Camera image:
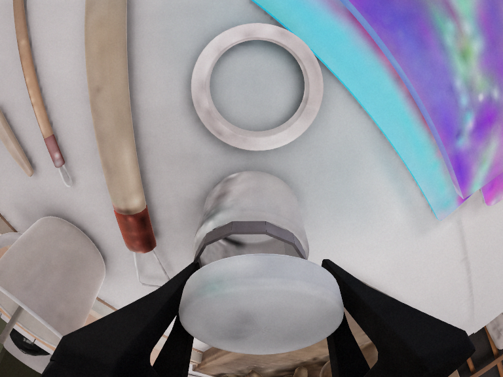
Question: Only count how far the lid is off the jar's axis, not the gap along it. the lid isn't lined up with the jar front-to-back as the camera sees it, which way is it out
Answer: forward, toward the camera

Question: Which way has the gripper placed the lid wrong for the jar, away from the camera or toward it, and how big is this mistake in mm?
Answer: Toward the camera, 7.5 mm.

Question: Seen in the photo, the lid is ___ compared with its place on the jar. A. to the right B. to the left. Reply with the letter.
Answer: A

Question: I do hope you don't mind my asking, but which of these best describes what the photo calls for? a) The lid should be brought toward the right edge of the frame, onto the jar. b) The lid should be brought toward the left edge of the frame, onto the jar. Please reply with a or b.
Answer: b
